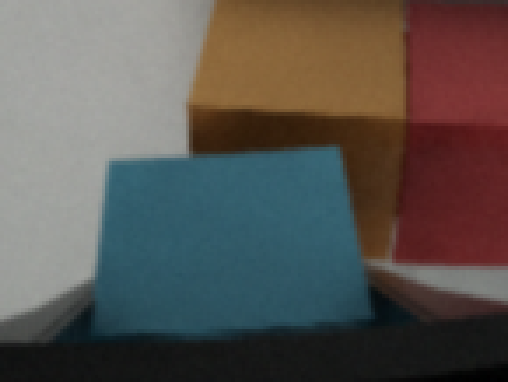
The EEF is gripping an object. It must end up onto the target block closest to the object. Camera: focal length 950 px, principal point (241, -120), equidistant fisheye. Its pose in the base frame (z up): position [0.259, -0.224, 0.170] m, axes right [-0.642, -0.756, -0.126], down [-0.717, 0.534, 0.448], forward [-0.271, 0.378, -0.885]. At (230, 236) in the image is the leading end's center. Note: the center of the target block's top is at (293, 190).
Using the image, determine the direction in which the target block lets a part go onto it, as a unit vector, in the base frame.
[0.00, 0.00, -1.00]
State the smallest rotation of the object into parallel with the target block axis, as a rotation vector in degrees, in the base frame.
[-10, 3, 0]
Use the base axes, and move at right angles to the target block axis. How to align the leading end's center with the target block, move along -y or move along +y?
-y
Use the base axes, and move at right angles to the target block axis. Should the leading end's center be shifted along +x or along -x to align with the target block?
-x
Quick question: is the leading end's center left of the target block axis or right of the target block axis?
left
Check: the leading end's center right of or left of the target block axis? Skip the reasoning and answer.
left
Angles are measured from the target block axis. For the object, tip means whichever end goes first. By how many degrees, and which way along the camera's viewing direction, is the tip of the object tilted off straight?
5° away from the camera
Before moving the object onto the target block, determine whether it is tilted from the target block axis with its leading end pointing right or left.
left
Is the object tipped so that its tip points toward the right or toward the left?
Its tip points toward the left.
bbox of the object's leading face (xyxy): [107, 144, 339, 311]
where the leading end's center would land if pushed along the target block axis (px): (239, 186)
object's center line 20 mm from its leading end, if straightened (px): (214, 321)
